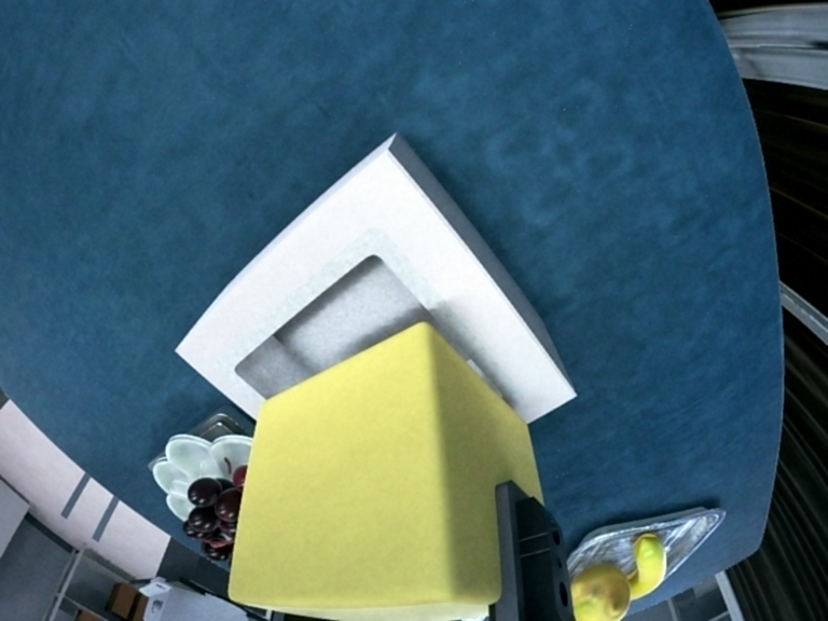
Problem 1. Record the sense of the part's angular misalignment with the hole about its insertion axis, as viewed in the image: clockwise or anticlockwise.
clockwise
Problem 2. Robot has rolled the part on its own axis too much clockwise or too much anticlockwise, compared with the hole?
clockwise
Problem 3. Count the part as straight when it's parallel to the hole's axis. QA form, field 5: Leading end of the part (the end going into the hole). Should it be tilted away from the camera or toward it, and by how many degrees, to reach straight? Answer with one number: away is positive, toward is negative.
13°
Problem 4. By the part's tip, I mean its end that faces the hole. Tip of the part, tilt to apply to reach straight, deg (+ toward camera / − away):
-13°
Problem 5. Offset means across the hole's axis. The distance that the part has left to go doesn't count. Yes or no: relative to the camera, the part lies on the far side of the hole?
Yes
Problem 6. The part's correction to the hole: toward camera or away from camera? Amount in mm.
Toward camera, 2.9 mm.
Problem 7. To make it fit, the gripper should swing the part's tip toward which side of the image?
Right
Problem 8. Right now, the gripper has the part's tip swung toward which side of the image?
Left
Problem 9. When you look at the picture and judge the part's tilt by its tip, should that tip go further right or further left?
The tip should go further right.
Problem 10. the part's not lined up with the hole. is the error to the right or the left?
to the right
